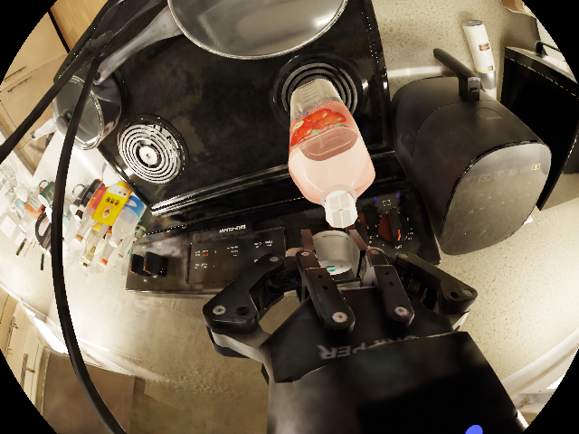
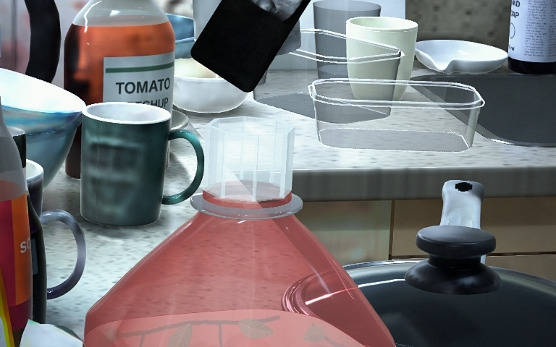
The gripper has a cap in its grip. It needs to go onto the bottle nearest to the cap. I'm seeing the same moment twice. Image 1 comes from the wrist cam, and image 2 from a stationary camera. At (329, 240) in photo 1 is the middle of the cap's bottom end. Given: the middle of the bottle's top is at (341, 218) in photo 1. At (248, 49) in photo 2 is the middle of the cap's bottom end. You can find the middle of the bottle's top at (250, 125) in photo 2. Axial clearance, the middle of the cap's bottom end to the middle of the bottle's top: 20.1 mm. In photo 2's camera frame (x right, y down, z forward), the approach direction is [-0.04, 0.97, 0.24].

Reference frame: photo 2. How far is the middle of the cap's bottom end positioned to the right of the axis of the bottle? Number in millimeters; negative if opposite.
-1.6
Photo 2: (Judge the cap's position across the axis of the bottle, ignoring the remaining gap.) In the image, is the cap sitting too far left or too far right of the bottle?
Left
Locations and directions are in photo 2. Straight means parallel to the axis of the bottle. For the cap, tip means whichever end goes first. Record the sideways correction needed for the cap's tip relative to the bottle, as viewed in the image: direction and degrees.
Left, 6°
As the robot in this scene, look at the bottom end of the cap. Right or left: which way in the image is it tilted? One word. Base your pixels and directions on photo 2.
right
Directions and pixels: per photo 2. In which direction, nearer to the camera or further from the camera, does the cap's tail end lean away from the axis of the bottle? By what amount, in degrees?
1° nearer
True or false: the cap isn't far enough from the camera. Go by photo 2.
False
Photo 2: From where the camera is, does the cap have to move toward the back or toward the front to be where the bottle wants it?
front
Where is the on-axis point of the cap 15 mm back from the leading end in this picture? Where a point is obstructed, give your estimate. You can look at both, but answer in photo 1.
(331, 258)
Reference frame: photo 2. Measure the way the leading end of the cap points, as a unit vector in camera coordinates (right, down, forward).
[0.06, 0.96, 0.26]
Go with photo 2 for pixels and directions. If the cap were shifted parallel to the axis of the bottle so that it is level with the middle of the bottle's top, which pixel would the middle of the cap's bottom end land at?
(245, 116)
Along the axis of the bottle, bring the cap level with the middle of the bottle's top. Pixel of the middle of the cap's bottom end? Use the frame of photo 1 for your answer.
(327, 220)
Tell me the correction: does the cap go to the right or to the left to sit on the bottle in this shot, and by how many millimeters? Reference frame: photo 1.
To the right, 12.2 millimeters
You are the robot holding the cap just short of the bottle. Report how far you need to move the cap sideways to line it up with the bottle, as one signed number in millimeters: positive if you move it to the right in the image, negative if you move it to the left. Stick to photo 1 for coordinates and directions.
+12.2 mm
